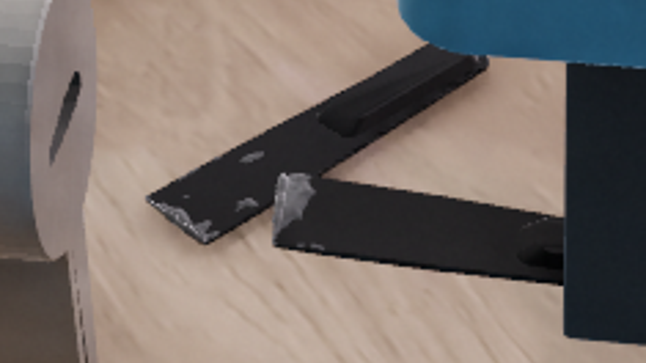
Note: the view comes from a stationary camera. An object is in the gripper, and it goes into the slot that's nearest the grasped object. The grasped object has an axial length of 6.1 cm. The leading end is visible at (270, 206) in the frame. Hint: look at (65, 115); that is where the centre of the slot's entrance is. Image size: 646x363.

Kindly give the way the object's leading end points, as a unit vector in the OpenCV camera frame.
[-0.97, -0.14, 0.19]

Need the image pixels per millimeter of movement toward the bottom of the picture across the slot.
7.8

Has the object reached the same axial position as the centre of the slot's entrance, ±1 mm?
No

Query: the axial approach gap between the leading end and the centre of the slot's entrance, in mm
26.7 mm

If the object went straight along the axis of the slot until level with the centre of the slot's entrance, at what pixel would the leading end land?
(65, 192)

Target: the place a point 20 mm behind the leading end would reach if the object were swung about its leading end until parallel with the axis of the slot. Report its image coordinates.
(428, 217)

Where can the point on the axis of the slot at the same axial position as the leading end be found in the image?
(271, 128)

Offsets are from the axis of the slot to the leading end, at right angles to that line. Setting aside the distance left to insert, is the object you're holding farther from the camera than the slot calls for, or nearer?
Farther

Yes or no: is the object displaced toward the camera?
No

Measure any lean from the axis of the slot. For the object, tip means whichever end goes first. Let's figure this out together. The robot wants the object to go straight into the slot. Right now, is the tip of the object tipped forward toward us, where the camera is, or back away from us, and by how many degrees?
Forward toward us, 3.0 degrees.

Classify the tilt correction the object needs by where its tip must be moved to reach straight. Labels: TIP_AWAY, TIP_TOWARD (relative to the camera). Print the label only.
TIP_AWAY

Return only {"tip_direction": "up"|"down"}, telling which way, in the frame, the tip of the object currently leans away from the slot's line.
{"tip_direction": "up"}

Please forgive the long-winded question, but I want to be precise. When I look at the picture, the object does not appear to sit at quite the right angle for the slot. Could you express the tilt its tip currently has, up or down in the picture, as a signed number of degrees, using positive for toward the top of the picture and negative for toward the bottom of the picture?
+4.2°

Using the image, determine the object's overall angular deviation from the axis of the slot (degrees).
5.1 degrees
